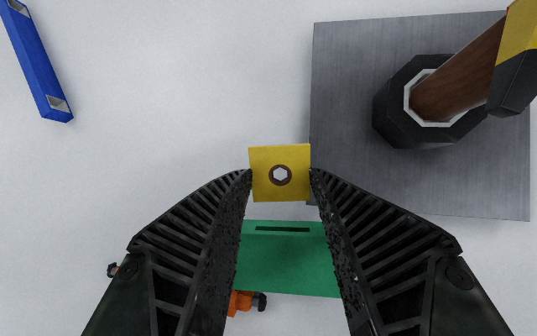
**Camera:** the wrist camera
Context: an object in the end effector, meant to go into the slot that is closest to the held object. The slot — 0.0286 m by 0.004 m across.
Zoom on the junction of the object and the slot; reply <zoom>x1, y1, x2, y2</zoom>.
<zoom>220, 130, 360, 270</zoom>
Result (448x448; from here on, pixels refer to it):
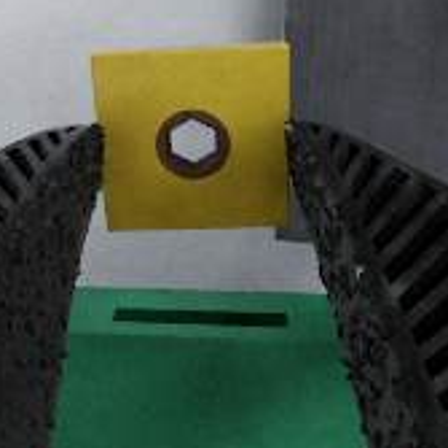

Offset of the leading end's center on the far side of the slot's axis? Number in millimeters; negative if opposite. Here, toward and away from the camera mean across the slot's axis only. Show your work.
Leading end at (196, 224), slot at (199, 317)
Gap along the axis ≈ 16.6 mm
Pushed straight in, it lands at (200, 318)
Its miss has a component of 0.6 px to the near side
Scale that way ≈ 3.52 px/mm
Offset = 0.6 / 3.52 = 0.2 mm
So: -0.2

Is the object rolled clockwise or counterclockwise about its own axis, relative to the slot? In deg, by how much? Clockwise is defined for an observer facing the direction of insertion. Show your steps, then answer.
Across its leading end, its midline runs from (108, 227) to (287, 222)
Matched to the slot, that would run from (109, 223) to (288, 226)
So it's rolled about 5° counterclockwise
So: Counterclockwise, 5°

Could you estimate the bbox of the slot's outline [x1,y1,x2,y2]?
[111, 307, 289, 327]

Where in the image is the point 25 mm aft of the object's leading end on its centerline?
(189, 69)

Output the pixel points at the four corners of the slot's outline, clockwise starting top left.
(116, 307), (287, 313), (289, 327), (111, 321)

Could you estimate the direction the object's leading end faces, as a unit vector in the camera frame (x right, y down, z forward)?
[0.06, 0.94, 0.33]
